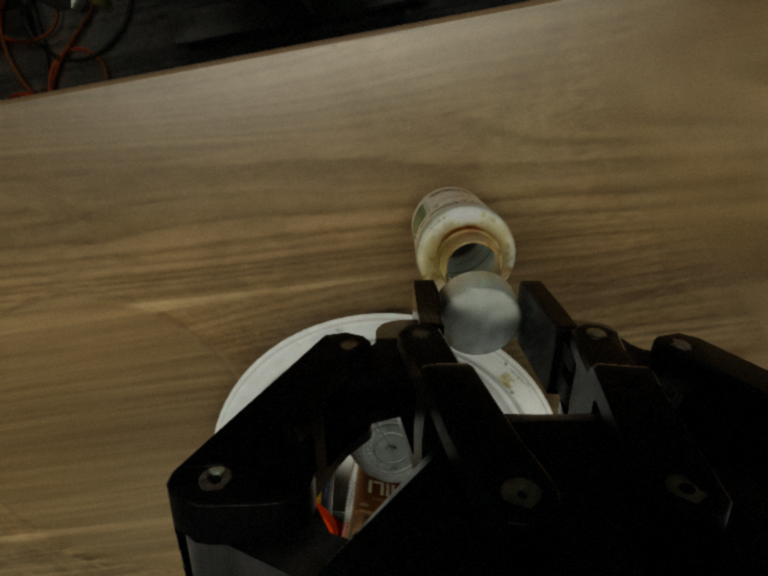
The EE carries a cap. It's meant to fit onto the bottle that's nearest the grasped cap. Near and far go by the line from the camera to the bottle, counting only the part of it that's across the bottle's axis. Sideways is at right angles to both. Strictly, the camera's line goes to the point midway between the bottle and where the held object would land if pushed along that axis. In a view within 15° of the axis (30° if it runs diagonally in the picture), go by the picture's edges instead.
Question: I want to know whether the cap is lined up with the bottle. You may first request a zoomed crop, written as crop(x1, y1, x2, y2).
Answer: crop(380, 210, 540, 370)
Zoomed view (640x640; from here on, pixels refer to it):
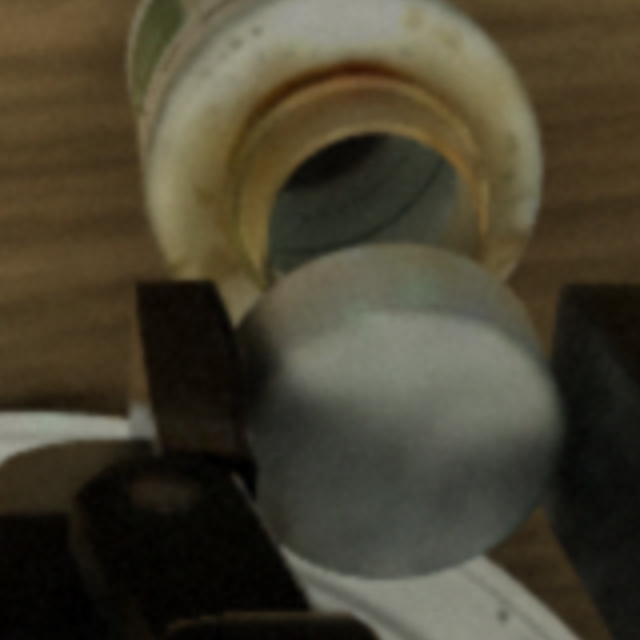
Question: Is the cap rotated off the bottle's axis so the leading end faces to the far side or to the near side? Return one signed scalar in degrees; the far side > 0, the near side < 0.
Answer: -11.2
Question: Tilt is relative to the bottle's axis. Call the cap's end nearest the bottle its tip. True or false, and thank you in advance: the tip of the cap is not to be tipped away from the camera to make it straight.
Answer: False
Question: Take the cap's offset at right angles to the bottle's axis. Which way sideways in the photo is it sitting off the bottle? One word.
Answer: left
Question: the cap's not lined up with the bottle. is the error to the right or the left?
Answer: to the left
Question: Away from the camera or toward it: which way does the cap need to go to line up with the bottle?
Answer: toward
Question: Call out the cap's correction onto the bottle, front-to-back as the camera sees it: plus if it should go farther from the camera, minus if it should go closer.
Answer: -5.0 mm
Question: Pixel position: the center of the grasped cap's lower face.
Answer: (376, 382)
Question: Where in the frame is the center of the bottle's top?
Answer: (372, 235)
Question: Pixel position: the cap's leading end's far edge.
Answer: (436, 499)
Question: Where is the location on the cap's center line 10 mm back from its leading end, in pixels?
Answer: (399, 445)
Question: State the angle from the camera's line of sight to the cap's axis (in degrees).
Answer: 33.0
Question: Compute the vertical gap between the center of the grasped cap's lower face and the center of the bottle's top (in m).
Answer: 0.0223
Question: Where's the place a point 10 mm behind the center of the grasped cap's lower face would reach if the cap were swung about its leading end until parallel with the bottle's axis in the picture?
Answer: (394, 423)
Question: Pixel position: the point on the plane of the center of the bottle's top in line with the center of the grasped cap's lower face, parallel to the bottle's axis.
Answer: (343, 303)
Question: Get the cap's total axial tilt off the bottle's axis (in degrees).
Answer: 11.5
